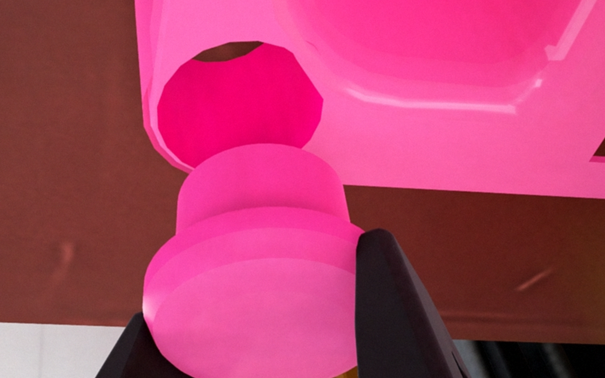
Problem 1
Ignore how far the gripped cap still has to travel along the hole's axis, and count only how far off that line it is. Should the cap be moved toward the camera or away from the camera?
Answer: toward the camera
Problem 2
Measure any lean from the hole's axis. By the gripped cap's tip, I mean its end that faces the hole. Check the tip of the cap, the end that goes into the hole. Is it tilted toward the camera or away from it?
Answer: Toward the camera
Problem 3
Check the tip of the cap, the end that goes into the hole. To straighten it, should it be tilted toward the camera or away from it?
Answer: Away from it
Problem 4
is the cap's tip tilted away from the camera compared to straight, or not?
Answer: no
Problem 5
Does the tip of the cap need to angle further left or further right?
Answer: Further left
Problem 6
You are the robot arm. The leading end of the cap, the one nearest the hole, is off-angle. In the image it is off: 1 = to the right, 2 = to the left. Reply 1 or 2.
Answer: 1
